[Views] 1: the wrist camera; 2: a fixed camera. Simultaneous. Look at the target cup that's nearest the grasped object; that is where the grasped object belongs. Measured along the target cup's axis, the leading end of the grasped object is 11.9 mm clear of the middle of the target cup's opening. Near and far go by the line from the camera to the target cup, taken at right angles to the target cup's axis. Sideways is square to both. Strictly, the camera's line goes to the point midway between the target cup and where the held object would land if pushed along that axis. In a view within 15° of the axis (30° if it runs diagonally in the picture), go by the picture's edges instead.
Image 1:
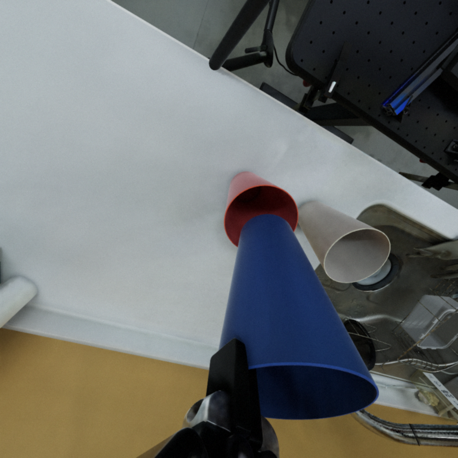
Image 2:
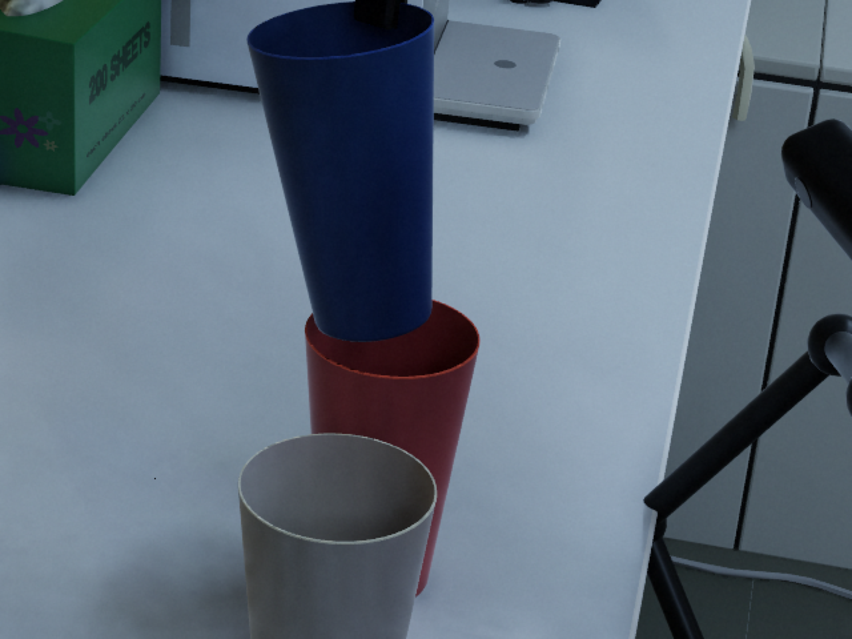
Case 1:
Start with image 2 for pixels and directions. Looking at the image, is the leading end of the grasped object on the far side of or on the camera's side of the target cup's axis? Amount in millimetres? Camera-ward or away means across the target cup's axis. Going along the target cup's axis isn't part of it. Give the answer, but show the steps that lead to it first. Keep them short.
Image 2: leading end at (373, 318), target cup at (392, 334)
Image 1: leading end at (265, 234), target cup at (261, 221)
Let g be the gap along the axis, d the offset away from image 2's camera, and s the offset to the right in image 2
s ≈ -10.2 mm
In image 2 it looks 7.2 mm out along the axis: 0.88 g + 0.48 d = 7.2
In image 1 it looks 16.2 mm out along the axis: 0.47 g - 0.58 d - 0.66 s = 16.2
Solving: g = 11.8 mm, d = -6.7 mm
Answer: Camera's side, 6.7 mm
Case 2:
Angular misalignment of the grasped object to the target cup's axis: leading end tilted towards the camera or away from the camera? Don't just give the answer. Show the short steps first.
If it were straight, the grasped object would be seen about 61° from end-on
It's seen about 66° from end-on
Its tail end leans 66 - 61 = 5° away from the camera, so its leading end points towards the camera
Answer: Towards
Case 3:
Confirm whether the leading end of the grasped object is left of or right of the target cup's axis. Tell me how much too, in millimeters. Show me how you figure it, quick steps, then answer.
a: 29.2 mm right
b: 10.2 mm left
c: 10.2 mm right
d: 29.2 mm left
Leading end at (373, 318), target cup at (392, 334)
Gap along the axis ≈ 11.9 mm
Pushed straight in, it lands at (372, 338)
Its miss has a component of 19.8 px left
Scale that way ≈ 1.94 px/mm
Offset = 19.8 / 1.94 = 10.2 mm
Answer: b
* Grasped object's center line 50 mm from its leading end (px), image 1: (270, 265)
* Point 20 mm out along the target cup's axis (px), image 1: (264, 229)
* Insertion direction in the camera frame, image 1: [-0.05, -0.46, 0.89]
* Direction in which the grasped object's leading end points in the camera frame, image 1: [0.06, -0.58, 0.81]
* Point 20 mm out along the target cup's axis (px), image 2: (395, 300)
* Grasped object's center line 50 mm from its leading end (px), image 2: (363, 228)
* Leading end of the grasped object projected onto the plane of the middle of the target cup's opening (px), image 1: (263, 230)
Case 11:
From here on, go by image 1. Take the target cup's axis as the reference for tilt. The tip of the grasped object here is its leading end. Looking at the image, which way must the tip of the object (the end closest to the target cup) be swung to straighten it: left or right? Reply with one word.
left
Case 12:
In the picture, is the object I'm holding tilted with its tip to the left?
No
